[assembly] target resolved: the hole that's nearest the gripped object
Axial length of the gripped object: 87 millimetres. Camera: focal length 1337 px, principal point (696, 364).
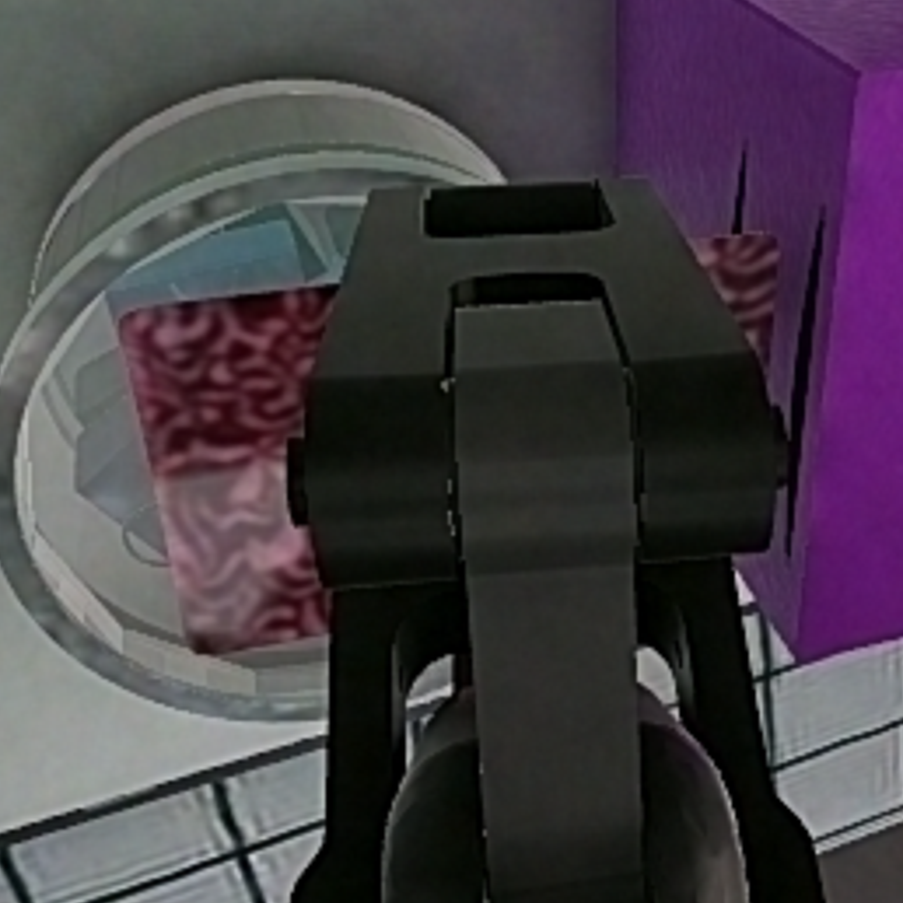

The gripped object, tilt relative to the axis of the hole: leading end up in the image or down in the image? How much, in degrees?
1 deg down
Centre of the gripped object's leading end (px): (769, 399)
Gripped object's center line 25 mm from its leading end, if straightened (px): (610, 425)
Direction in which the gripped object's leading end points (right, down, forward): [0.95, -0.13, 0.27]
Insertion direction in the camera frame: [0.93, -0.14, 0.34]
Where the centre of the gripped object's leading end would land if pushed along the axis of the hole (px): (799, 395)
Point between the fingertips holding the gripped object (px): (518, 456)
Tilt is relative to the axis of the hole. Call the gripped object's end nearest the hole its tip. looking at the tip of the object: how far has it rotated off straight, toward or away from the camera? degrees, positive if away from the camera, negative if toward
-4°
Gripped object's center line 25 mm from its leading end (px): (607, 423)
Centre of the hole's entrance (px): (799, 394)
